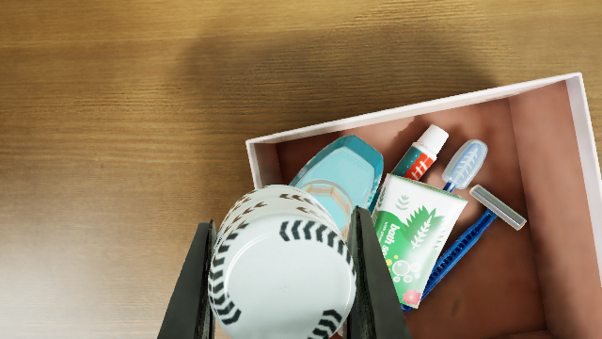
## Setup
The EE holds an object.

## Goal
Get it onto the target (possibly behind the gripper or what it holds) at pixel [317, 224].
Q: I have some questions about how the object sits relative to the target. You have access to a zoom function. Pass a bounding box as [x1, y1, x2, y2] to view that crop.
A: [190, 99, 430, 339]
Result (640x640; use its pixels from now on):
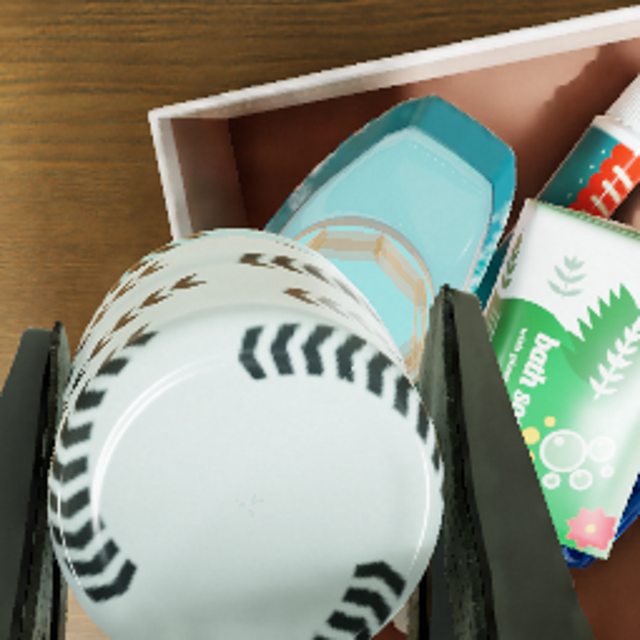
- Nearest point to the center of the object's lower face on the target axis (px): [314, 410]
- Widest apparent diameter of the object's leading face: 300 px
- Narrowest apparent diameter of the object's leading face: 288 px
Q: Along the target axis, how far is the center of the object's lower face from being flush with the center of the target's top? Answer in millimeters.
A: Unclear when looking along the axis: probably 35 to 51 mm. A side view would help.
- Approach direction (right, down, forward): [0.11, -0.07, 0.99]
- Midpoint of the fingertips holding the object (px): [247, 333]
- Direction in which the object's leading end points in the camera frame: [-0.10, -0.12, 0.99]
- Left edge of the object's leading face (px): [81, 380]
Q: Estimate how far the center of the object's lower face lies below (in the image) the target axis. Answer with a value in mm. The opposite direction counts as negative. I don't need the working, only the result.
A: -4
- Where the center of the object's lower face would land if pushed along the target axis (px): [278, 309]
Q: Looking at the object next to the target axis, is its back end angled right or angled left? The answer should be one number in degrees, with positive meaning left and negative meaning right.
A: -12
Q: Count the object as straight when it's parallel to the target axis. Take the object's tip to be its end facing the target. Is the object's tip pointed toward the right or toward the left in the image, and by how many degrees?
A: Toward the left, 12°
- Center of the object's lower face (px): [233, 375]
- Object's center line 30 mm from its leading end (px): [247, 486]
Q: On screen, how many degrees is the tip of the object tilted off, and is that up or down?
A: 3°, up
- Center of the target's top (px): [338, 335]
